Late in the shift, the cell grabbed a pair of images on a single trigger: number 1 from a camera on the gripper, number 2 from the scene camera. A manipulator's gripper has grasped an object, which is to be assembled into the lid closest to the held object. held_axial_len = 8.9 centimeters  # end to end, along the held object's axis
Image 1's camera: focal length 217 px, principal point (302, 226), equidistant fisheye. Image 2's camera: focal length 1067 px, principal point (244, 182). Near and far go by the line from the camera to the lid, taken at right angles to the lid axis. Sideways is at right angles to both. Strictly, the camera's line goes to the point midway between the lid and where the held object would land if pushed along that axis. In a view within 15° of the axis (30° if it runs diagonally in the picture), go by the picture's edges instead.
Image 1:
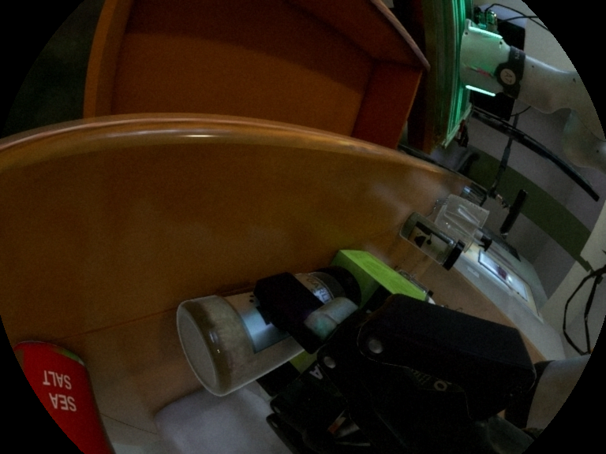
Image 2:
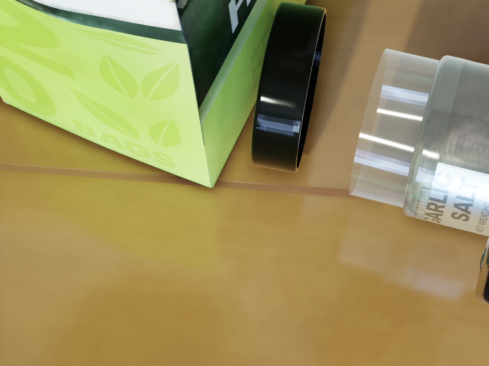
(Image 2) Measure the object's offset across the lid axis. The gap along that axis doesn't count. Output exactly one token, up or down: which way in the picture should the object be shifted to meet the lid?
up
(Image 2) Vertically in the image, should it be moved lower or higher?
Higher
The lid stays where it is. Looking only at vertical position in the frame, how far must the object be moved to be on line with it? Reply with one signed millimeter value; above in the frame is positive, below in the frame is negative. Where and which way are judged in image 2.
+5 mm
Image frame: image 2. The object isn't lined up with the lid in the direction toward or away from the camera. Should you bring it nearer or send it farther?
Farther
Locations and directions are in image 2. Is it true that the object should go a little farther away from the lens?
Yes
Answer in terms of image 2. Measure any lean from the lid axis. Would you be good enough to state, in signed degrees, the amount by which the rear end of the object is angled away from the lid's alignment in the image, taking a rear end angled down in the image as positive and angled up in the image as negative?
+3.2°
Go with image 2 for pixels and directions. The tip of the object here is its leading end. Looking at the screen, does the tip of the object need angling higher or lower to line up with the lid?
Lower
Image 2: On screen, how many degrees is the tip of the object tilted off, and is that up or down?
3.2°, up
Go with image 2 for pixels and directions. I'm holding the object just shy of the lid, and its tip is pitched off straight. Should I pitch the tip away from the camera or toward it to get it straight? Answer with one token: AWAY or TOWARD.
TOWARD
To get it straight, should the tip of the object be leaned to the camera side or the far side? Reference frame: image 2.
Lean it 5.0° to the camera side.
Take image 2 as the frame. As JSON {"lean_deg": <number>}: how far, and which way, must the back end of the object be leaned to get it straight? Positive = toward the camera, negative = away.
{"lean_deg": -5.0}
